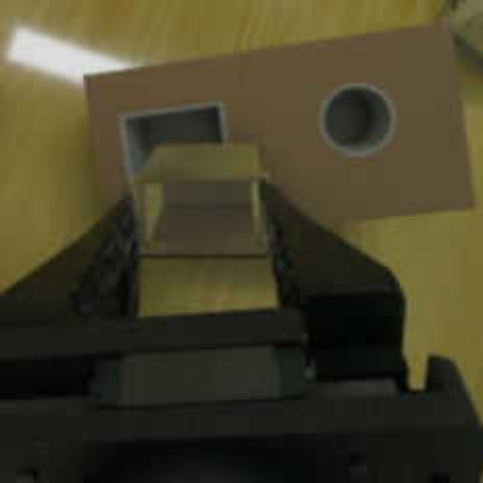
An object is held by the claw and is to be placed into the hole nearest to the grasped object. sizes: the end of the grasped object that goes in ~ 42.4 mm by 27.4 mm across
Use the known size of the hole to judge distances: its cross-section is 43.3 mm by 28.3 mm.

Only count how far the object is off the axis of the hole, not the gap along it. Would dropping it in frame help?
No

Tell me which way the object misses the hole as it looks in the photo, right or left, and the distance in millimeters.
Right, 15.0 millimeters

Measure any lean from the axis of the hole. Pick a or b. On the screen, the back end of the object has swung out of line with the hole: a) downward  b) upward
a

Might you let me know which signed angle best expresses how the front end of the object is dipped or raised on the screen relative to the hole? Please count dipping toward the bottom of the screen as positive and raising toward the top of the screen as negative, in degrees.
-8°

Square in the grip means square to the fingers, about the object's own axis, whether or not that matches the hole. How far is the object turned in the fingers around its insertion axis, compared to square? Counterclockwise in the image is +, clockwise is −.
-5°

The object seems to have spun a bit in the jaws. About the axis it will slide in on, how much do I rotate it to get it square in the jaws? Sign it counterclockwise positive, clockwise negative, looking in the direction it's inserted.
5°

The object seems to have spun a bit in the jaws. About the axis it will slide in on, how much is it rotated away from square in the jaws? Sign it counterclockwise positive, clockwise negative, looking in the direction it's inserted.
-5°

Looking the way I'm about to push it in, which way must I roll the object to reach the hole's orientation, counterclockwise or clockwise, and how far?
Counterclockwise, 6°.

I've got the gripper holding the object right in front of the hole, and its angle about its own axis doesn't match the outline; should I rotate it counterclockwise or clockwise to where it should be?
Rotate it 6° counterclockwise.

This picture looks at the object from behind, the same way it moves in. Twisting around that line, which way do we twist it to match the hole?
Counterclockwise.
